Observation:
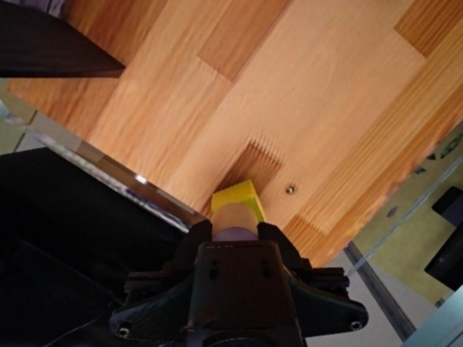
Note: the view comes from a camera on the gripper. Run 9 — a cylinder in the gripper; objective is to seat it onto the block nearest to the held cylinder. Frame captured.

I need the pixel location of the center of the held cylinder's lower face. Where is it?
[234, 223]
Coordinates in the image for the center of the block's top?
[240, 221]
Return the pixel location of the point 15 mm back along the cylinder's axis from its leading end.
[234, 235]
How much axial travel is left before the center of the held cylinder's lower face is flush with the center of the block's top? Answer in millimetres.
6 mm
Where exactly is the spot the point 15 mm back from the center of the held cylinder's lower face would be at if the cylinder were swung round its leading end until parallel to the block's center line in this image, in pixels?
[234, 235]
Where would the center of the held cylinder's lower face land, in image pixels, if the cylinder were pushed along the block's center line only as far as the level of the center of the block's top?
[233, 218]
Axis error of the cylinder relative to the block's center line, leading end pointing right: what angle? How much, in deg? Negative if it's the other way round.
+1
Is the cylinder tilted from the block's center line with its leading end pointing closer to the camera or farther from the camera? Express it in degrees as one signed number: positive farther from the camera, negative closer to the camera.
-2
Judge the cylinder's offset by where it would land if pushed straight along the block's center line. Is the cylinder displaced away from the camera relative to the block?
No
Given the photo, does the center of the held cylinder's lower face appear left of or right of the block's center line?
left
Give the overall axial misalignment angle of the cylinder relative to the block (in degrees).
2
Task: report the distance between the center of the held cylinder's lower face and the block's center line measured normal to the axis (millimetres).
4
